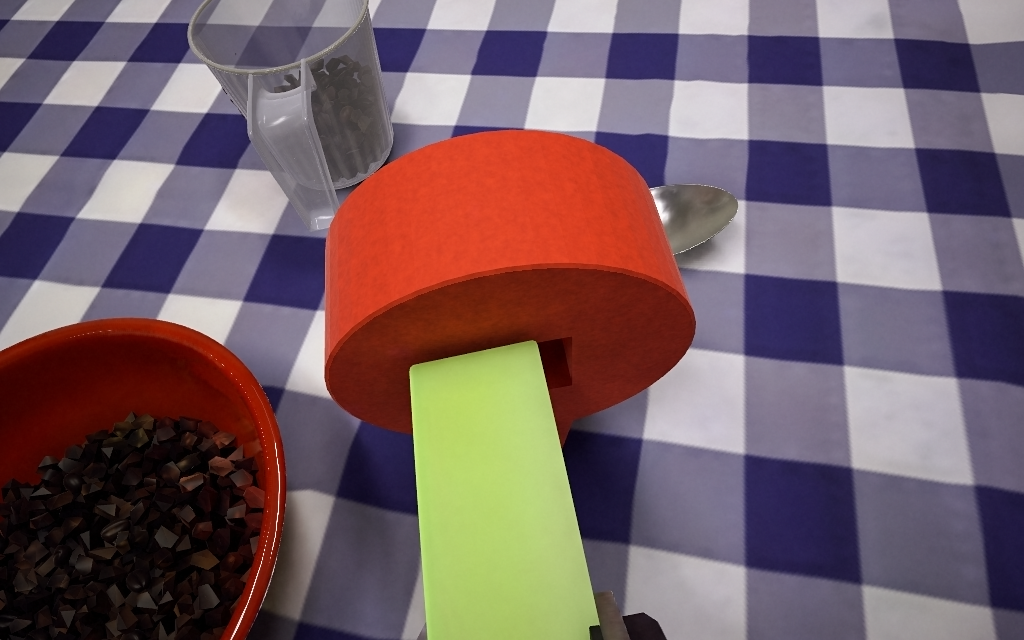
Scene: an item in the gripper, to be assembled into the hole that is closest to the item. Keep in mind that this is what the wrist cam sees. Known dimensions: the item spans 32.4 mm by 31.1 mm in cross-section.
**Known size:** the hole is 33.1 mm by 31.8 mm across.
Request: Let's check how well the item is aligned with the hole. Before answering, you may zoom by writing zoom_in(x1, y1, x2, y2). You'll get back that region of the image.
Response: zoom_in(150, 90, 700, 640)
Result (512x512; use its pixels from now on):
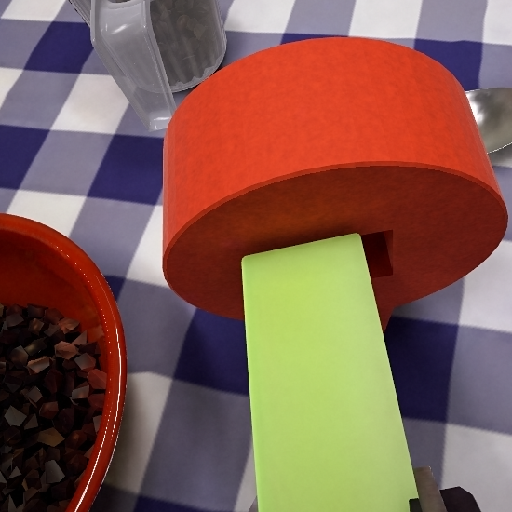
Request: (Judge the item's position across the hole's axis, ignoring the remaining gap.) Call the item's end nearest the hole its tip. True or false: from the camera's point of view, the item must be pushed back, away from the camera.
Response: True
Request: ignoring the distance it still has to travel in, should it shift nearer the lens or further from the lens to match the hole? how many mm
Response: further from the lens, 7 mm
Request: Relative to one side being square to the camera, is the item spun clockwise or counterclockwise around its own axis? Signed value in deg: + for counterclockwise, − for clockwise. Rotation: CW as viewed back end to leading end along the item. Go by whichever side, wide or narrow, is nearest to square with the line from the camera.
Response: 5
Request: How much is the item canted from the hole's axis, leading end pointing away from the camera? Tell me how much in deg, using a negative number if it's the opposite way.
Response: 5
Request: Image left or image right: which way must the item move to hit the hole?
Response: Image right
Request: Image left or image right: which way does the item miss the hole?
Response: Image left
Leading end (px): (309, 267)
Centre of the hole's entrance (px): (339, 263)
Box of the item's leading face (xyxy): [243, 228, 365, 301]
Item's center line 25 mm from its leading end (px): (321, 350)
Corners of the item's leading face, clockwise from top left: (243, 251), (357, 228), (365, 281), (268, 301)
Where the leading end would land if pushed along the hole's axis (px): (308, 258)
